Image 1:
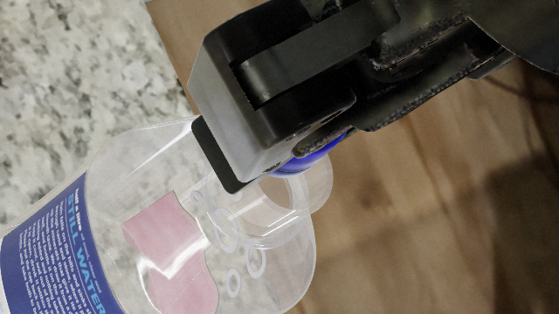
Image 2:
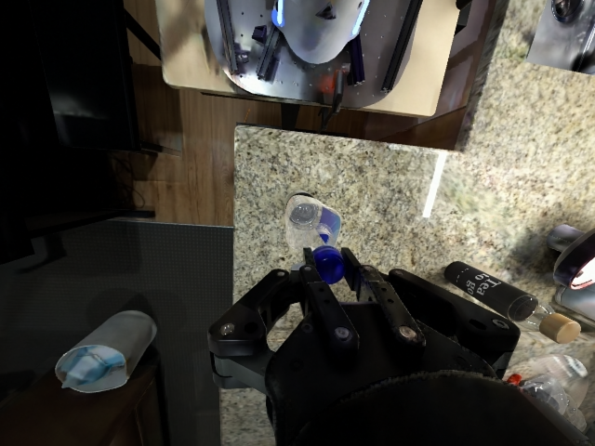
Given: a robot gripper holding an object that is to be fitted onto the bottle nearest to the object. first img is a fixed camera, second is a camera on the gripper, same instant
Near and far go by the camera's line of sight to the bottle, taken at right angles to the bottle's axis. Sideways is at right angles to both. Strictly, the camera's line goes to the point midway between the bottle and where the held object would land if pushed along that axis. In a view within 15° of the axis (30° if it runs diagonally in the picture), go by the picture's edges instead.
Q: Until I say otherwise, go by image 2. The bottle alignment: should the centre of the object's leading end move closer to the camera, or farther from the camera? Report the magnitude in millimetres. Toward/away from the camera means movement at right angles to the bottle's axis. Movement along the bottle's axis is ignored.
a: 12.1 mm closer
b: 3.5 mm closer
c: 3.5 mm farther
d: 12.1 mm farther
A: a

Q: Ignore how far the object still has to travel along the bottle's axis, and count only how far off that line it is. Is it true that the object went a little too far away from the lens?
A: Yes

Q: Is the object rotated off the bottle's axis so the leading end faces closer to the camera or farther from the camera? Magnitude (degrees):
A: Closer, 2°

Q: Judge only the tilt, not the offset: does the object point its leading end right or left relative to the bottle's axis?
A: Right

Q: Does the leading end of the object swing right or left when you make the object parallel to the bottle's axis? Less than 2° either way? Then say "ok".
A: Left
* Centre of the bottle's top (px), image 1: [290, 170]
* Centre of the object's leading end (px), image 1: [271, 123]
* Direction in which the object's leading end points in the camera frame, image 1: [-0.44, 0.37, 0.82]
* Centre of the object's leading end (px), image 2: [325, 259]
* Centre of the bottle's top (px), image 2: [322, 244]
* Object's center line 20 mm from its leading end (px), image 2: [329, 271]
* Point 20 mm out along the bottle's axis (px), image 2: [327, 253]
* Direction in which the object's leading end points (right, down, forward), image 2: [-0.04, -0.31, 0.95]
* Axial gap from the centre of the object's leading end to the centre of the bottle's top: 5.8 mm
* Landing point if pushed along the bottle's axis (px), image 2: [323, 257]
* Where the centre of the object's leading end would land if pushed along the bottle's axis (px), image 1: [261, 130]

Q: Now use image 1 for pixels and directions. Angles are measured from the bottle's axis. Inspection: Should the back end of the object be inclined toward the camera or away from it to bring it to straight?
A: The back end should be inclined 3° toward the camera.

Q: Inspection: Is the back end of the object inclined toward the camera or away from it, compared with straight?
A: The back end is inclined 3° away from the camera.
